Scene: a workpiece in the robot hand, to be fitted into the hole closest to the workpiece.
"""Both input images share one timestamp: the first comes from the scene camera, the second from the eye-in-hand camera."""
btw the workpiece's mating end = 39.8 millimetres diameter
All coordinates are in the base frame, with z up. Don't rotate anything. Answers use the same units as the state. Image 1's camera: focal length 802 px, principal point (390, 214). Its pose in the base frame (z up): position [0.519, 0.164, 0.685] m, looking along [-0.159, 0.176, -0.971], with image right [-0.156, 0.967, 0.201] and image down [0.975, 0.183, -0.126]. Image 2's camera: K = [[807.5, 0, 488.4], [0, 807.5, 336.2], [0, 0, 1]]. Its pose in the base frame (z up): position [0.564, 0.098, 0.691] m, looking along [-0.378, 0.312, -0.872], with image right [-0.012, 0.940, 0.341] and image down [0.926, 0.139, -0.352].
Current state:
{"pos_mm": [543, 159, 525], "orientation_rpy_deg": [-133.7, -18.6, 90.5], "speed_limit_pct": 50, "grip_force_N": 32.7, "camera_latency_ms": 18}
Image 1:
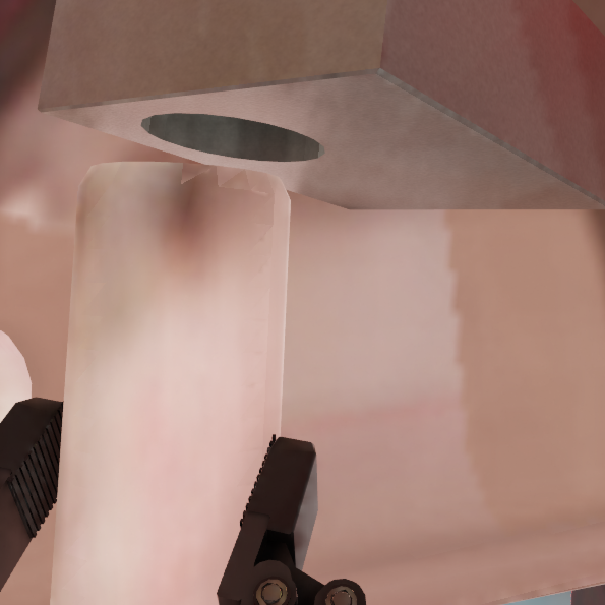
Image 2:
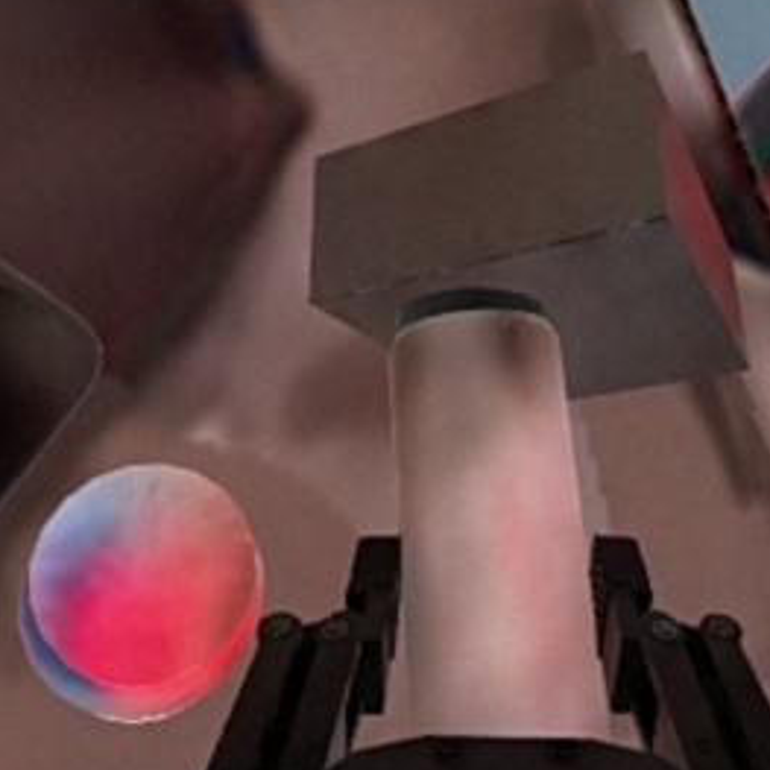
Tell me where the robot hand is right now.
[543, 159, 525]
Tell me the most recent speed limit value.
50%
